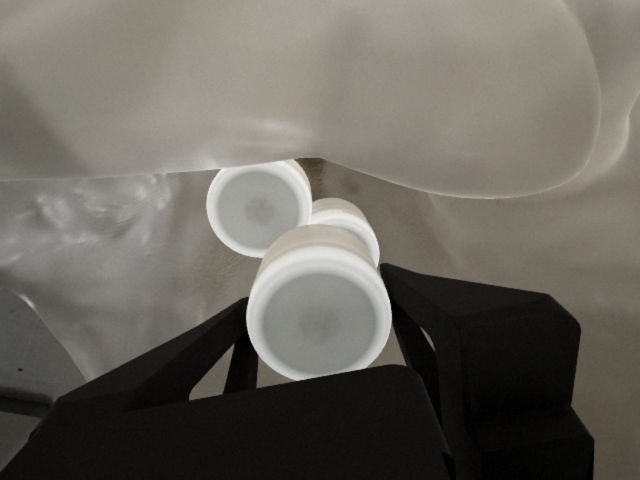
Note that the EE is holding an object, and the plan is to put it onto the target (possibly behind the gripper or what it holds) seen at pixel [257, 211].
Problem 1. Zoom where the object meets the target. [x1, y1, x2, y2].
[90, 80, 480, 470]
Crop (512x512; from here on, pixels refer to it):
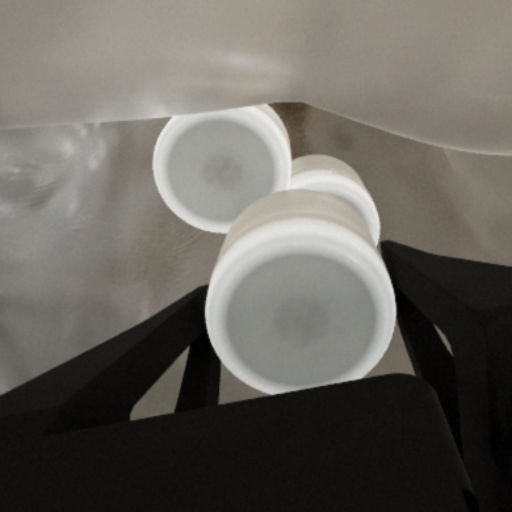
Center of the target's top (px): (220, 173)
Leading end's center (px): (298, 263)
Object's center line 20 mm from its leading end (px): (299, 289)
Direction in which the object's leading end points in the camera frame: [-0.03, -0.29, 0.96]
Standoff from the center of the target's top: 0.024 m
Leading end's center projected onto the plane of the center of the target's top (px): (296, 234)
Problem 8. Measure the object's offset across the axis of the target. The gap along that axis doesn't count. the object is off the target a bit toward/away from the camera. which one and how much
away, 21 mm
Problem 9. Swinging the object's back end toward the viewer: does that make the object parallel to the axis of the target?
No
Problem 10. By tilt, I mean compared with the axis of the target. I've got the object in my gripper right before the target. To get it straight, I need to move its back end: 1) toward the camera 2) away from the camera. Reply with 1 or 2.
2
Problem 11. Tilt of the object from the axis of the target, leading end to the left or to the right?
Right
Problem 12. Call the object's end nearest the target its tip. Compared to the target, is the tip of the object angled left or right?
Right.
